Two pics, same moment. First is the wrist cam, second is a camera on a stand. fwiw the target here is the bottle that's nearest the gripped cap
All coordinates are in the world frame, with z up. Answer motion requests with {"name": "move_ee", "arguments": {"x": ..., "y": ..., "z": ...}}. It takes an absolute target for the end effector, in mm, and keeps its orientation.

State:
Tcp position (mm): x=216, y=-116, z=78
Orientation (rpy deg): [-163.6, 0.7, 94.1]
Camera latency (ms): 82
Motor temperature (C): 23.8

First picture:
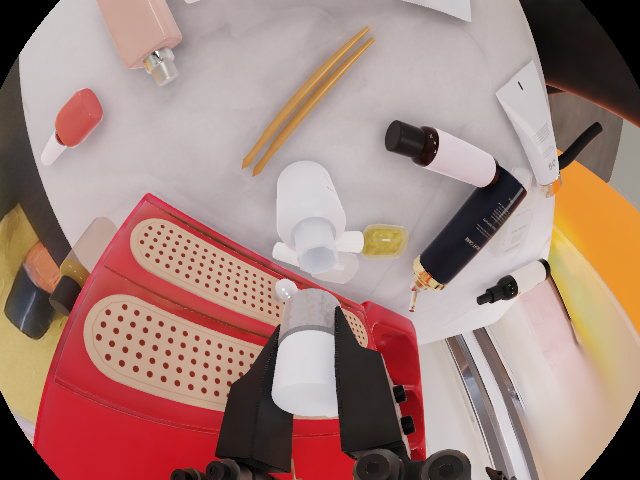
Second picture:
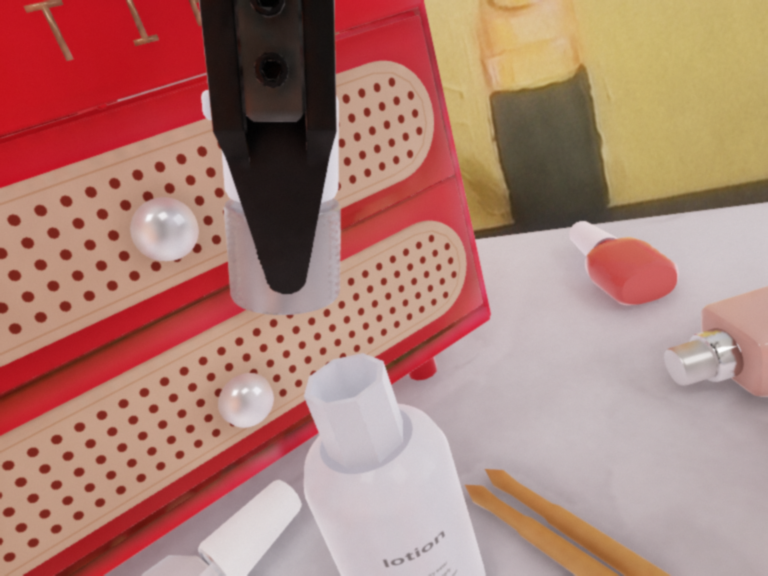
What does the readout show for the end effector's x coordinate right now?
216

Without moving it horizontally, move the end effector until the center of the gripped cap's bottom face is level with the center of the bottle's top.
{"name": "move_ee", "arguments": {"x": 216, "y": -116, "z": 57}}
